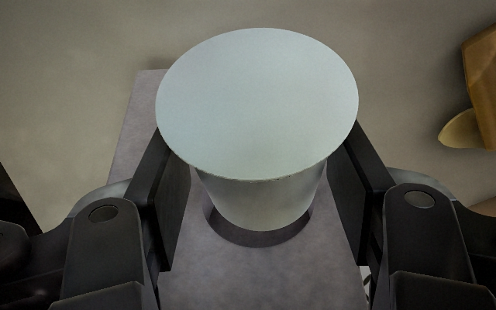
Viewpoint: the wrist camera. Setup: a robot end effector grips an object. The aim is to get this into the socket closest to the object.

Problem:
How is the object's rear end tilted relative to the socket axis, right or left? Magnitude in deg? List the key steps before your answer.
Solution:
Leading end at (262, 181)
30 mm back along its center line: (257, 128)
If it were straight, that would be at (259, 120)
The difference has a component of 2.3 px left
At about 3.52 px/mm, that's 2.3 / 3.52 = 0.7 mm
Its rear end leans asin(0.7 / 30) = 1° that way, so its leading end points right
=> Left, 1°
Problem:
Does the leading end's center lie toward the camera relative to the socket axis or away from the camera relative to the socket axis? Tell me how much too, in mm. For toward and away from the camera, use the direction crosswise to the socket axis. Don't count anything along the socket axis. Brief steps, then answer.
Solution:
Leading end at (262, 181), socket at (257, 195)
Gap along the axis ≈ 8.7 mm
Pushed straight in, it lands at (262, 194)
Its miss has a component of 0.3 px away from the camera
Scale that way ≈ 2.28 px/mm
Offset = 0.3 / 2.28 = 0.1 mm
=> Away, 0.1 mm
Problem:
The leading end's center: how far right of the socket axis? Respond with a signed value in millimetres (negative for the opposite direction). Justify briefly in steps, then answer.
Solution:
Leading end at (262, 181), socket at (257, 195)
Gap along the axis ≈ 8.7 mm
Pushed straight in, it lands at (262, 194)
Its miss has a component of 4.9 px right
Scale that way ≈ 2.72 px/mm
Offset = 4.9 / 2.72 = 1.8 mm
=> 1.8
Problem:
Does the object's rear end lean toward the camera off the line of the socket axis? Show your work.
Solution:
If it were straight, the object would be seen about 36° from end-on
It's seen about 30° from end-on
Its rear end leans 36 - 30 = 6° toward the camera, so its leading end points away from the camera
=> Yes
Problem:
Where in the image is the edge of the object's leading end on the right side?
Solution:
(316, 178)
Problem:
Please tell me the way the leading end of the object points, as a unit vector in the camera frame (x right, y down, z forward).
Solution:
[0.07, 0.56, 0.83]
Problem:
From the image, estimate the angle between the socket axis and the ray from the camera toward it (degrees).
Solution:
33°
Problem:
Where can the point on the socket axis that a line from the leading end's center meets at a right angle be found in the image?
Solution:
(256, 181)
